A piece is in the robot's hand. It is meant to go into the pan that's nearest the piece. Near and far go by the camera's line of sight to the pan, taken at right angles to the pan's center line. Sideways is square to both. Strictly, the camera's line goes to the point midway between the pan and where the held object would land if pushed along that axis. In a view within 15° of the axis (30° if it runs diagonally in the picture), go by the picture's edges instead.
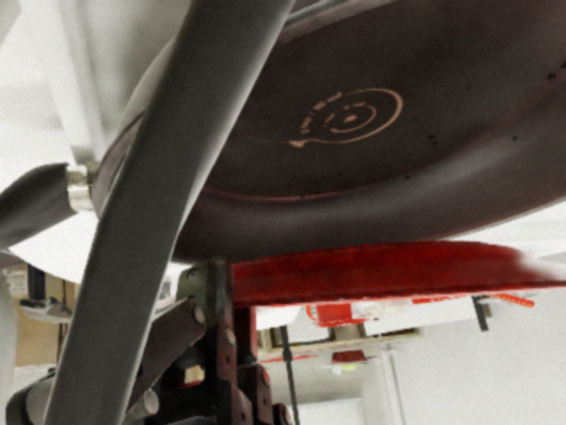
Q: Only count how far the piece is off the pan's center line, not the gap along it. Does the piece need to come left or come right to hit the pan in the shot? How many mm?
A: Right, 18 mm

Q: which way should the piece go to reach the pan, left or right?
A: right

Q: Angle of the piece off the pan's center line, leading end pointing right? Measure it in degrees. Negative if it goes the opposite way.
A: 5

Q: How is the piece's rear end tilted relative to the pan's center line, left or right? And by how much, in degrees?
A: 5 deg left

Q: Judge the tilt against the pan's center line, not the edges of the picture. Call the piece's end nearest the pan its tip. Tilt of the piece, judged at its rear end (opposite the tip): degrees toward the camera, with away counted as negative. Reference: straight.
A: -7°

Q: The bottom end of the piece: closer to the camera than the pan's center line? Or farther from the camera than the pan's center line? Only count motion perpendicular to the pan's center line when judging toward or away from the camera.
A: Farther
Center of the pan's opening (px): (363, 199)
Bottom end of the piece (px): (342, 262)
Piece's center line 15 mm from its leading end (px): (344, 286)
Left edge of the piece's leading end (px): (223, 273)
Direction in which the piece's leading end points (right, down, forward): [-0.06, -1.00, 0.08]
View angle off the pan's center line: 70 deg

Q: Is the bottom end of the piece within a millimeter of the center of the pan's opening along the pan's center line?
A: No
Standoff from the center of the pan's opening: 32 mm
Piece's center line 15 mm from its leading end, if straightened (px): (346, 286)
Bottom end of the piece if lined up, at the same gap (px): (373, 251)
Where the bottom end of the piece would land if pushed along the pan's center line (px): (333, 212)
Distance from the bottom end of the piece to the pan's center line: 22 mm
